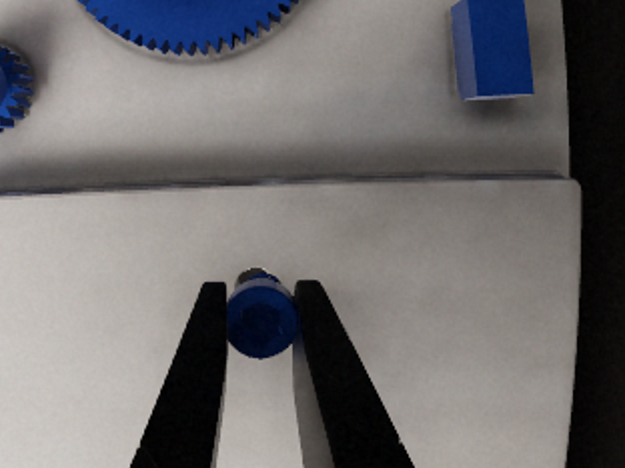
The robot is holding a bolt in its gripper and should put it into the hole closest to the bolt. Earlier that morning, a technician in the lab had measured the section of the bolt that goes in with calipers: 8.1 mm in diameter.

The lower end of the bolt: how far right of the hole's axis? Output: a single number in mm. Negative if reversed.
2.0
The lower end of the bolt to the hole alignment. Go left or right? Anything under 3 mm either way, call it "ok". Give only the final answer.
ok
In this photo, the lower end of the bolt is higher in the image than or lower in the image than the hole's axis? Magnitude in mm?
higher, 1.6 mm
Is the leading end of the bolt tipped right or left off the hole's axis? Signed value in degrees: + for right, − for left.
0
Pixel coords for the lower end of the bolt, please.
(263, 292)
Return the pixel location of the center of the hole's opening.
(255, 288)
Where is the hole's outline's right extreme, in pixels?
(276, 288)
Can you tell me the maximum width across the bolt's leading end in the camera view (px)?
41 px
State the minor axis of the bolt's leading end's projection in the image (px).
39 px
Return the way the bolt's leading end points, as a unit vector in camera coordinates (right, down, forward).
[0.16, -0.16, 0.97]
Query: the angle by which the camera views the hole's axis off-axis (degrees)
10°
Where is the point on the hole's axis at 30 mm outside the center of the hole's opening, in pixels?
(250, 317)
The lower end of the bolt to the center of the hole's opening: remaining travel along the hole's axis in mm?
Hard to tell when looking along the axis: roughly 10 to 28 mm. A look from the side would help.
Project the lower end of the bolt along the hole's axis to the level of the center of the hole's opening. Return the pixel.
(264, 281)
